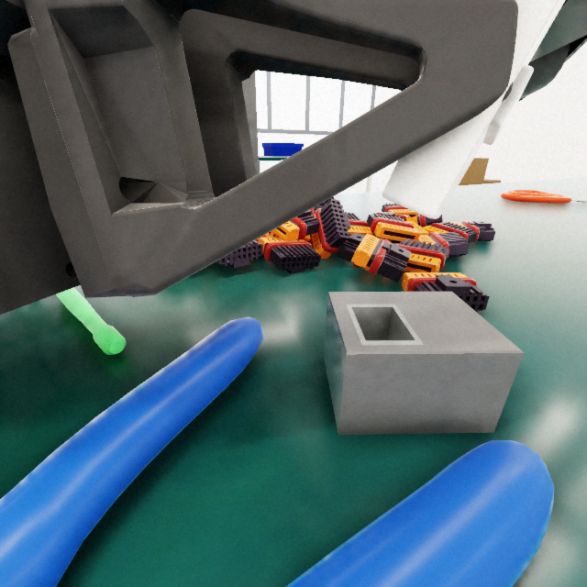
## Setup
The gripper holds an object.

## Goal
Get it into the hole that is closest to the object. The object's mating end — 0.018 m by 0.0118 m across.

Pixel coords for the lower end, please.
[411, 209]
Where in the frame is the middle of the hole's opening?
[380, 322]
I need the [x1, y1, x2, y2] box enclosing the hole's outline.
[351, 307, 415, 340]
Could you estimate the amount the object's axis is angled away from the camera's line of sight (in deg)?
89
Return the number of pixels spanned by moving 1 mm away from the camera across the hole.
1.6
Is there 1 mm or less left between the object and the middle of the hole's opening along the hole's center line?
no
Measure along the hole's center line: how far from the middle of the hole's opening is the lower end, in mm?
34.1 mm
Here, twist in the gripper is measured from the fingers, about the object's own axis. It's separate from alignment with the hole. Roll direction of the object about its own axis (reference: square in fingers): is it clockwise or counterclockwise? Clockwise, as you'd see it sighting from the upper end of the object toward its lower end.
clockwise
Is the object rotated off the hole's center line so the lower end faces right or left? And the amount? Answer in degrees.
20 deg left
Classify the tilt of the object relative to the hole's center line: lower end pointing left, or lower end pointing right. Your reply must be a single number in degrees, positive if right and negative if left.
-20
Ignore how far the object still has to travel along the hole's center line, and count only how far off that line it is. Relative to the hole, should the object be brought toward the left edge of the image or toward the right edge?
It should be brought toward the left edge.
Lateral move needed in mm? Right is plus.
-3.4 mm
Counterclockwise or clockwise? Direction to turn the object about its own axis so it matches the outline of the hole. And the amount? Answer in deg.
31 deg counterclockwise
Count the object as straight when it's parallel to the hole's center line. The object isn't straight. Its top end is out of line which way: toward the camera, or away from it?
away
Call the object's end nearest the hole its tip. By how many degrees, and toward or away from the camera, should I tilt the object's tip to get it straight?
7 degrees, away from the camera.
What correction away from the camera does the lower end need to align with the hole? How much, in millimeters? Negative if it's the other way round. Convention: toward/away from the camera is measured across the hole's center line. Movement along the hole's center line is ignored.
6.4
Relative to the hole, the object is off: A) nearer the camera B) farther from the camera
A
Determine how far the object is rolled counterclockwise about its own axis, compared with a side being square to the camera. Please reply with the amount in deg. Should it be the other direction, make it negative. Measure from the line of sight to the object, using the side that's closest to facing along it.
-7
